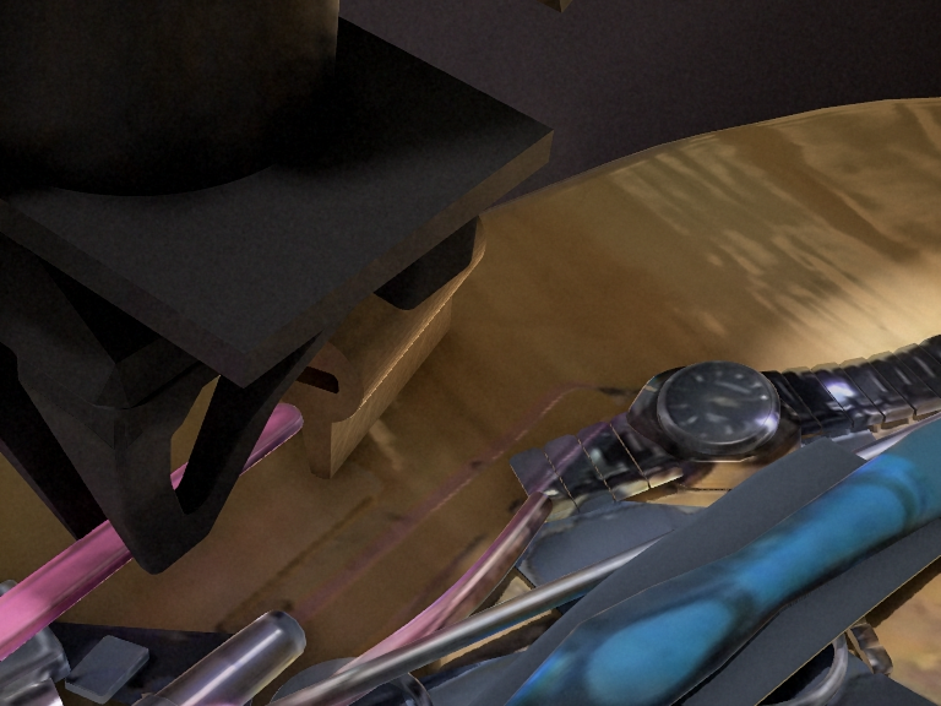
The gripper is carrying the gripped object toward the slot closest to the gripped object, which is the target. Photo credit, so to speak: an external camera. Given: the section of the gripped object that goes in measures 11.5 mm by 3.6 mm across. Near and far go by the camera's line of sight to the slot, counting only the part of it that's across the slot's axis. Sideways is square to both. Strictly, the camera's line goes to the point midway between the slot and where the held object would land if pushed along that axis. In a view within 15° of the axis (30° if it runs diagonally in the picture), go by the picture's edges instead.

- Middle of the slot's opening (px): [310, 376]
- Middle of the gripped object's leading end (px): [293, 408]
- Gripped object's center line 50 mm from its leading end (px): [103, 546]
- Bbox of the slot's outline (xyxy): [282, 360, 339, 393]
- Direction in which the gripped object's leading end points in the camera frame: [0.60, -0.46, 0.65]
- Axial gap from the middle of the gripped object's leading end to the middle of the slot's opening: 0.98 cm
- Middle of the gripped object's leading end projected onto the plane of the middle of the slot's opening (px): [318, 379]

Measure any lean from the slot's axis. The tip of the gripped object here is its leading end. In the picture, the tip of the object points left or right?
right

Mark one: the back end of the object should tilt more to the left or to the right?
right

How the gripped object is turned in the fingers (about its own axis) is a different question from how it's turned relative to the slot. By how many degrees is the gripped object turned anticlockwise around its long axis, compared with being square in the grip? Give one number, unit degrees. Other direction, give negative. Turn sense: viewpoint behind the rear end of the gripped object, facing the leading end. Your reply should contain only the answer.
21.8

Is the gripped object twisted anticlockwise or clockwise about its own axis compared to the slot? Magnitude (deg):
Anticlockwise, 13.3 degrees

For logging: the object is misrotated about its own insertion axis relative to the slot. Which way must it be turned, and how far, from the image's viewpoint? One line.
clockwise 13.3 degrees

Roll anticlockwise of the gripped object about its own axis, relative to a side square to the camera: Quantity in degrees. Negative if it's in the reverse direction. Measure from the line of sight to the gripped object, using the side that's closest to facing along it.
-35.2
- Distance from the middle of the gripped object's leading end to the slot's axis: 0.18 cm
